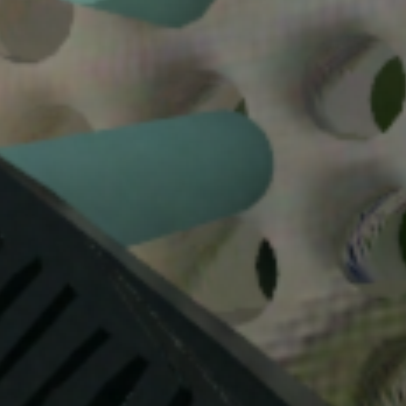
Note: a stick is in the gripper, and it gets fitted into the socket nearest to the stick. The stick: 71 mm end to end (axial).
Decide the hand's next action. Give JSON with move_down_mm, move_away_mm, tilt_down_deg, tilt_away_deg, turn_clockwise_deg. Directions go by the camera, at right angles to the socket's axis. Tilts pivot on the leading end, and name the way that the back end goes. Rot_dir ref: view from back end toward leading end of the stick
{"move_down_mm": -3.1, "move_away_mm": 2.8, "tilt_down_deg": -5, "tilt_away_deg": 4, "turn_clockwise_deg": 0}

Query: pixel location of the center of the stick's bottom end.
[223, 162]

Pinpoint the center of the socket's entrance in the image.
[198, 121]

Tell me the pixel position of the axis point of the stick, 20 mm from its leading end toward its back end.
[145, 181]

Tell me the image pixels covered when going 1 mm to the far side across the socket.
11.3

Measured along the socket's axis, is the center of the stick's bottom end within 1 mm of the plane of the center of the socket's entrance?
Yes

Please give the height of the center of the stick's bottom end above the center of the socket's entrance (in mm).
0.7

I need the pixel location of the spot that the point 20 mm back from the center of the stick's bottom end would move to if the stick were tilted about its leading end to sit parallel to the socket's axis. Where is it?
[129, 155]

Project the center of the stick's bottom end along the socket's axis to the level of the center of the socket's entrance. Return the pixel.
[226, 162]

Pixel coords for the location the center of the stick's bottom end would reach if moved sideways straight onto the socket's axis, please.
[195, 121]
